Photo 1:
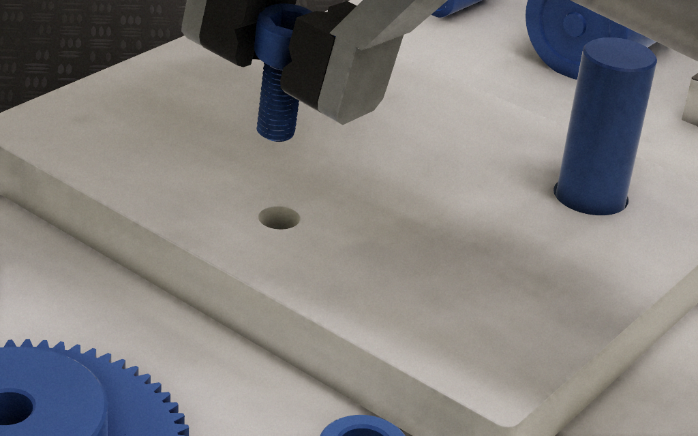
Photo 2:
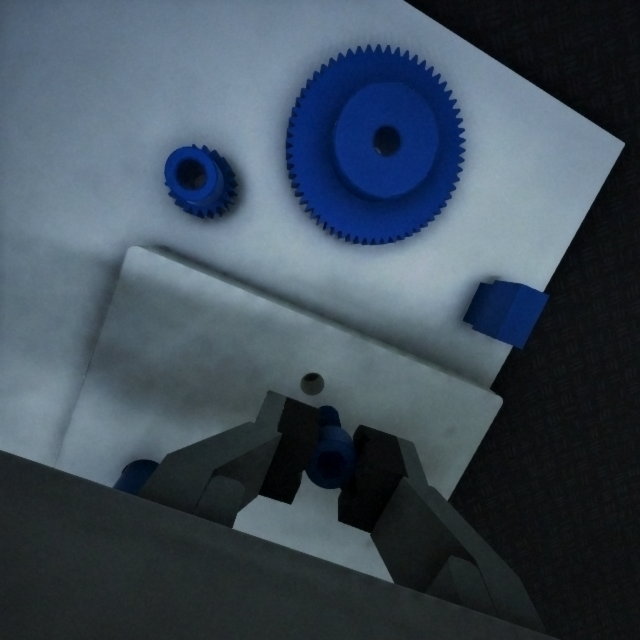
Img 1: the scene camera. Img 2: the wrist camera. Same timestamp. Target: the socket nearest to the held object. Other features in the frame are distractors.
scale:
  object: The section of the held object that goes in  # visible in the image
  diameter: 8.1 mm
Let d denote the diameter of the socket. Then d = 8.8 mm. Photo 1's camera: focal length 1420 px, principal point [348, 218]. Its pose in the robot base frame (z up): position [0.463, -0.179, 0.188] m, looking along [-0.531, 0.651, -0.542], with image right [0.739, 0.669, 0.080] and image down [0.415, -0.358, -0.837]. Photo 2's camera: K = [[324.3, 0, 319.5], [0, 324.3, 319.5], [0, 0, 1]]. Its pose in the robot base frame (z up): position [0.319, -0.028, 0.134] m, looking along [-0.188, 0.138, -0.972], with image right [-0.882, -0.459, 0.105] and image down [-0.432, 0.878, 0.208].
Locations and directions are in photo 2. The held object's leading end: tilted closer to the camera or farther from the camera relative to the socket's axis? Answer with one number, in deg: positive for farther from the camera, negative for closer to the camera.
7
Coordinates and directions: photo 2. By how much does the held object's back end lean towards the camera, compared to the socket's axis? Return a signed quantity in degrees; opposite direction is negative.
7
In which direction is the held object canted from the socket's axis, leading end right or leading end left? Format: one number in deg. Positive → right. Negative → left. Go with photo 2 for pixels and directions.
3
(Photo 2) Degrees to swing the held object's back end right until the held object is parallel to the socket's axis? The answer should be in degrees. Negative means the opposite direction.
3
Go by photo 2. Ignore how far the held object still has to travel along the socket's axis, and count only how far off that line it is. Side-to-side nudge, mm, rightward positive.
-2.1 mm
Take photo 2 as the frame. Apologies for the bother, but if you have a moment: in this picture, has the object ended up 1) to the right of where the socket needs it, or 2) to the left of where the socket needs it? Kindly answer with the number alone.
1
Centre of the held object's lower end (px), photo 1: [275, 131]
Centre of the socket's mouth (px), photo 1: [279, 217]
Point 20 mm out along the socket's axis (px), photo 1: [284, 137]
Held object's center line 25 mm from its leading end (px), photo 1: [288, 31]
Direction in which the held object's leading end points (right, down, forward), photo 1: [-0.13, 0.76, 0.63]
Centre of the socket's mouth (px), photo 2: [312, 384]
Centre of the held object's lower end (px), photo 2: [326, 416]
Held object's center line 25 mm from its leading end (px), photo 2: [330, 458]
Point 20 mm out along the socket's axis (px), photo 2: [317, 409]
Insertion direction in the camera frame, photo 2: [-0.11, -0.21, 0.97]
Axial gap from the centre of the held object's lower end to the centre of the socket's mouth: 19.2 mm
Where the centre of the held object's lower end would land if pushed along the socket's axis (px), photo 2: [319, 391]
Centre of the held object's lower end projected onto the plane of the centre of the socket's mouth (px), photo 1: [271, 207]
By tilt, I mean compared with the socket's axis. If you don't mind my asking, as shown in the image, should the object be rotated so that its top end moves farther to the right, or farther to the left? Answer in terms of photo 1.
Its top end should move 3° farther to the left.
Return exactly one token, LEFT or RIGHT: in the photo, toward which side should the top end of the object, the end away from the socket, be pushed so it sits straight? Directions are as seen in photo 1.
LEFT
